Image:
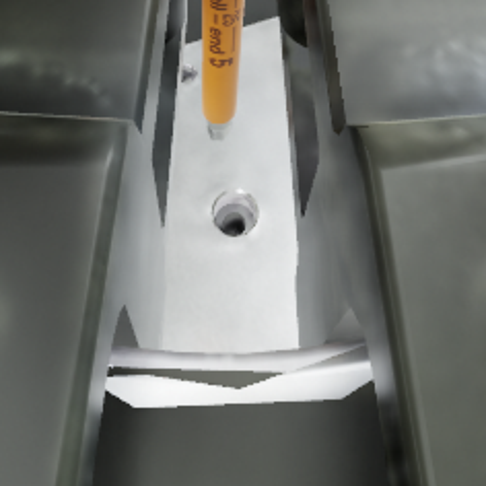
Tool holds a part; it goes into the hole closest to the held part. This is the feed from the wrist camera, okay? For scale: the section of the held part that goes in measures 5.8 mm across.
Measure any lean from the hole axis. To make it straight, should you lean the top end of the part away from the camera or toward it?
away
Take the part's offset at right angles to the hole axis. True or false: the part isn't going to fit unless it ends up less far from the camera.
False
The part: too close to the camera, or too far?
Too close
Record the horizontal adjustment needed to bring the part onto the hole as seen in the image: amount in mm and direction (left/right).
5 mm right
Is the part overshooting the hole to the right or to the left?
left
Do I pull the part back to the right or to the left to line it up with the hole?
right
